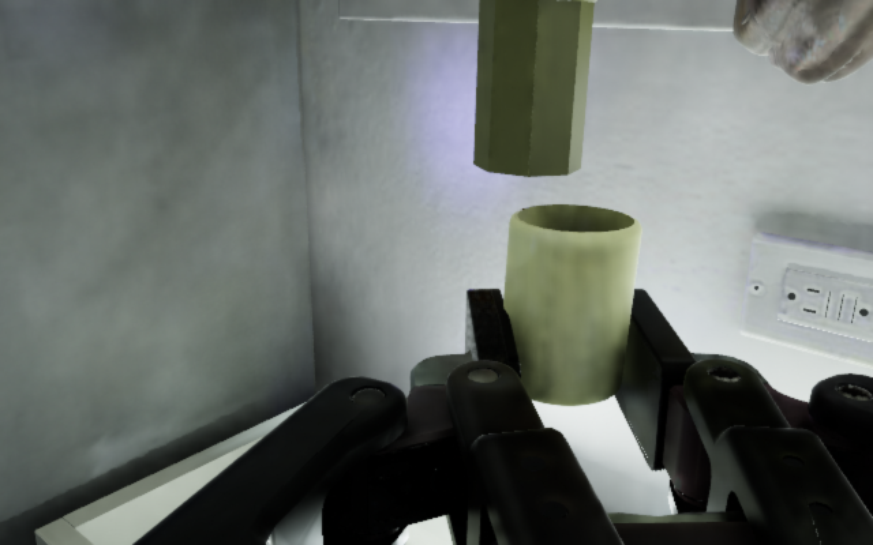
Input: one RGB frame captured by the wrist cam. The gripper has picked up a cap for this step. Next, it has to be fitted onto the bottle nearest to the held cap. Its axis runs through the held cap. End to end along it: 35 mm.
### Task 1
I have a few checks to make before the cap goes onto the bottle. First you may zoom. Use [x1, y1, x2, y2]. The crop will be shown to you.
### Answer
[410, 80, 780, 450]
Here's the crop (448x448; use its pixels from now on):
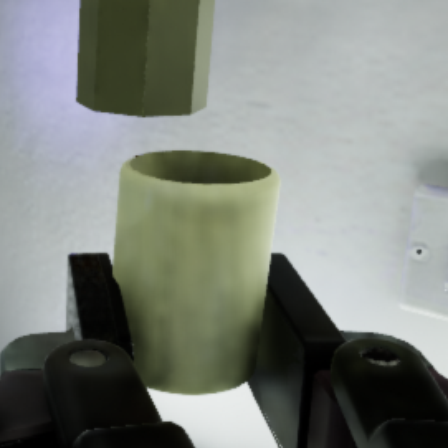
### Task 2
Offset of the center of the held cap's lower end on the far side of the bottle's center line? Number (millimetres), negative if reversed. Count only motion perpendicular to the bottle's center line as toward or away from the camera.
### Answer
-5.5
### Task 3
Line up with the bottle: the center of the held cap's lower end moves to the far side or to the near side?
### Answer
far side
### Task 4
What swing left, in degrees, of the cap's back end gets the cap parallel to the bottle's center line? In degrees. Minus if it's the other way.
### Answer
0
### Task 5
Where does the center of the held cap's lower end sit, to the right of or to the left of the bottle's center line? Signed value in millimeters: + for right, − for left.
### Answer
+10.0
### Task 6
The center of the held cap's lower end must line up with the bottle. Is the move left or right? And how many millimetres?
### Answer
10.0 mm left
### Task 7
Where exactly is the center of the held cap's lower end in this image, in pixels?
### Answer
[199, 165]
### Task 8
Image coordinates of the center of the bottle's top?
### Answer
[140, 104]
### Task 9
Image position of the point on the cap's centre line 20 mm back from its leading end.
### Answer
[191, 284]
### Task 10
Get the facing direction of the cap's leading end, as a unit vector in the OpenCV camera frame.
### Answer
[0.02, -0.95, -0.31]
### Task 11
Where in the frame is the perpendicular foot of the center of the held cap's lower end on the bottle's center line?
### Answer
[137, 154]
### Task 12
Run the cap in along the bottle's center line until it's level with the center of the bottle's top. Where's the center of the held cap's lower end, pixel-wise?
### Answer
[203, 114]
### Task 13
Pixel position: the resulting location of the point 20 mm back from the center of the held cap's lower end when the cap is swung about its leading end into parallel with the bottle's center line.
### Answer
[190, 284]
